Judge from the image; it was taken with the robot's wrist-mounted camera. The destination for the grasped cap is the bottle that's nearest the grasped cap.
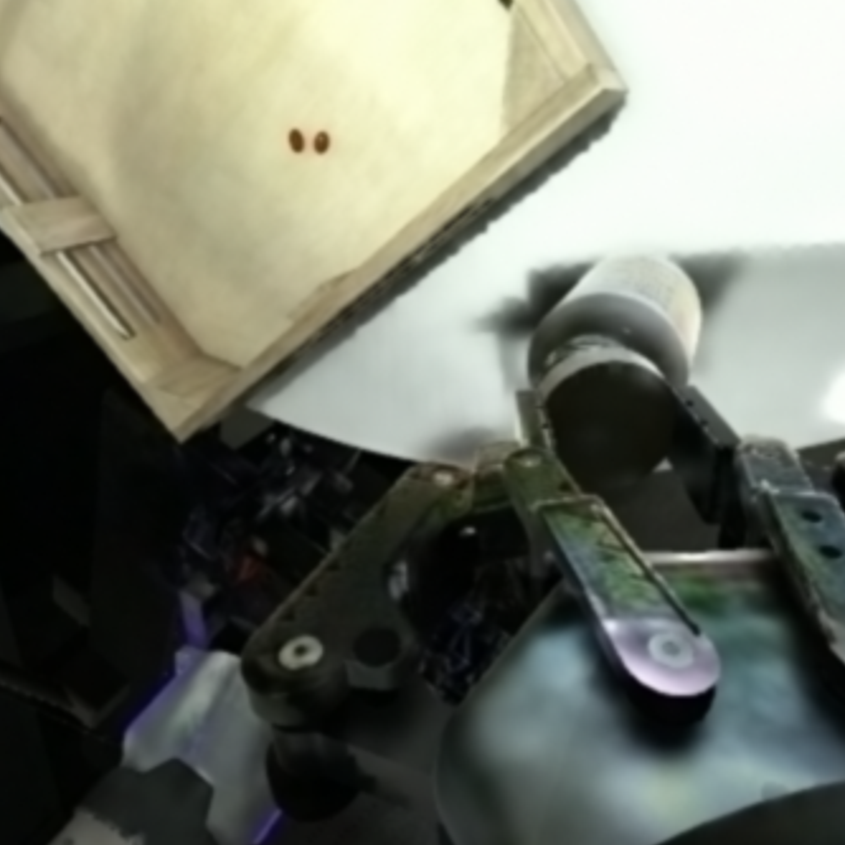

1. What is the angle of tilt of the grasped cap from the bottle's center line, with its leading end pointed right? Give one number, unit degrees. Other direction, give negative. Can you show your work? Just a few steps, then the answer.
Leading end at (600, 412)
10 mm back along its center line: (607, 427)
If it were straight, that would be at (592, 427)
The difference has a component of 13.1 px right
At about 3.69 px/mm, that's 13.1 / 3.69 = 3.6 mm
Its rear end leans asin(3.6 / 10) = 21° that way, so its leading end points left
So: -21
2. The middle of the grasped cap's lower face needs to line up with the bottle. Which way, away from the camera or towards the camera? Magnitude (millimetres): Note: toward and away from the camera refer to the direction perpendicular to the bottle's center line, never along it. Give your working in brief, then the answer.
Leading end at (600, 412), bottle at (586, 404)
Gap along the axis ≈ 10.5 mm
Pushed straight on, it lands at (607, 397)
Its miss has a component of 16.4 px towards the camera
Scale that way ≈ 2.86 px/mm
Offset = 16.4 / 2.86 = 5.7 mm
So: 5.7 mm away
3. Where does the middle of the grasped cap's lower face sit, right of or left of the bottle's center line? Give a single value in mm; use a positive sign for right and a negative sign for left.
4.7
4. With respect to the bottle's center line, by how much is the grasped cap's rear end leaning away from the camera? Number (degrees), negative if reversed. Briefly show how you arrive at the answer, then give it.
Leading end at (600, 412)
10 mm back along its center line: (607, 427)
If it were straight, that would be at (592, 427)
The difference has a component of 5.7 px towards the camera
At about 3.13 px/mm, that's 5.7 / 3.13 = 1.8 mm
Its rear end leans asin(1.8 / 10) = 10° that way, so its leading end points away from the camera
So: -10
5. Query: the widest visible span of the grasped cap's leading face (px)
140
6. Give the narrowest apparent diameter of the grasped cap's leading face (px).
122
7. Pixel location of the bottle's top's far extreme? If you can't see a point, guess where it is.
(565, 446)
